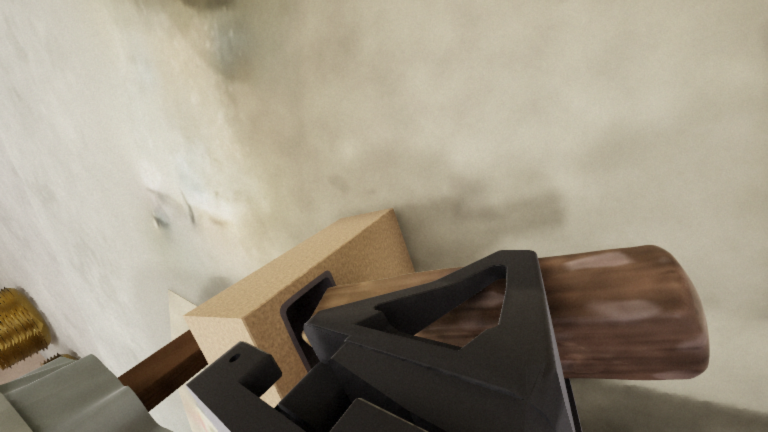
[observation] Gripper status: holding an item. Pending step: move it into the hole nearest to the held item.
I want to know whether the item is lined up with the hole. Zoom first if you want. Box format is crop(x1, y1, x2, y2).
crop(230, 2, 660, 432)
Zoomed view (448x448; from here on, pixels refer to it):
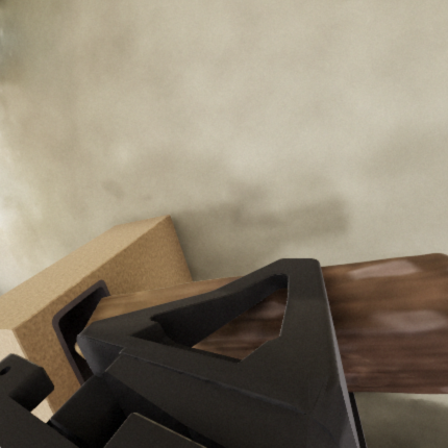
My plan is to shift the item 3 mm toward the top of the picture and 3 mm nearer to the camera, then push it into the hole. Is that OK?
Not yet. Swing the item's rear end 5° toward the bottom of the picture, pivoting on its leading end. Roll it 18° clockwise, as seen from its rear end. Then make that move, and guide it straight in.
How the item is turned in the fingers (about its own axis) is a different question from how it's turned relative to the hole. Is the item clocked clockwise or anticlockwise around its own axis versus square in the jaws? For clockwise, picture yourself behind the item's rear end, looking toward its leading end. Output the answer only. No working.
anticlockwise
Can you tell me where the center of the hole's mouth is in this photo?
(95, 334)
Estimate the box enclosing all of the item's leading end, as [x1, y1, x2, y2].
[70, 295, 136, 391]
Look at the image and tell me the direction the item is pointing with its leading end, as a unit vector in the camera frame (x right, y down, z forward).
[-0.82, 0.23, 0.52]
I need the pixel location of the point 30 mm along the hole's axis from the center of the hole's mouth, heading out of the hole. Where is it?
(141, 336)
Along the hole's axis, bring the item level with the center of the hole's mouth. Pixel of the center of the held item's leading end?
(98, 341)
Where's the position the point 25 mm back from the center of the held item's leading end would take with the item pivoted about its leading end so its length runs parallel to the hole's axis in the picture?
(146, 345)
